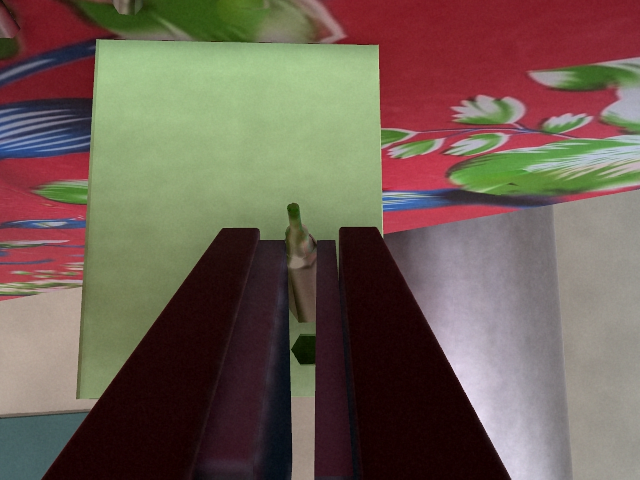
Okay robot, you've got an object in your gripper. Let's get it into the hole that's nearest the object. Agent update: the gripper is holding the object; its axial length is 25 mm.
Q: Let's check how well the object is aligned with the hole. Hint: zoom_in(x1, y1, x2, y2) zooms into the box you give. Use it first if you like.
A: zoom_in(140, 120, 440, 420)
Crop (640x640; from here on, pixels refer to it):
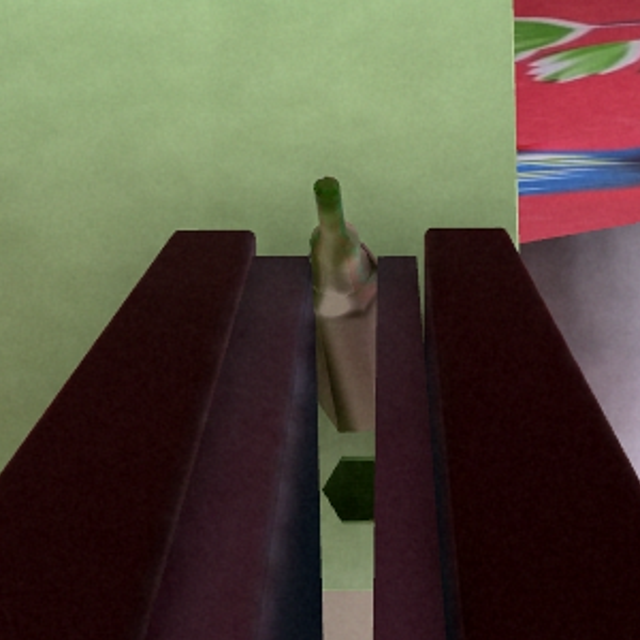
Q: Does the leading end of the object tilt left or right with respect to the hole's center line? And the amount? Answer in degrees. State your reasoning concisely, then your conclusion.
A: Leading end at (359, 406)
20 mm back along its center line: (334, 240)
If it were straight, that would be at (376, 378)
The difference has a component of 41.5 px left
At about 21.3 px/mm, that's 41.5 / 21.3 = 1.9 mm
Its rear end leans asin(1.9 / 20) = 5° that way, so its leading end points right
So: Right, 5 deg
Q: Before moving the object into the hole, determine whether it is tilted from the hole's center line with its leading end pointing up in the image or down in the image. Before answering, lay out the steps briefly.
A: Leading end at (359, 406)
20 mm back along its center line: (334, 240)
If it were straight, that would be at (376, 378)
The difference has a component of 141.4 px up in the image
At about 21.13 px/mm, that's 141.4 / 21.13 = 6.7 mm
Its rear end leans asin(6.7 / 20) = 20° that way, so its leading end points down in the image
So: Down
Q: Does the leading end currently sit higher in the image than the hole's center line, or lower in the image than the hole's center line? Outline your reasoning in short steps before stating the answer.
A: Leading end at (359, 406), hole at (362, 489)
Gap along the axis ≈ 27.6 mm
Pushed straight in, it lands at (345, 428)
Its miss has a component of 60.8 px up in the image
Scale that way ≈ 12.65 px/mm
Offset = 60.8 / 12.65 = 4.8 mm
So: Higher
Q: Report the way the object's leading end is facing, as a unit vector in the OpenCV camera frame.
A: [0.04, 0.49, 0.87]
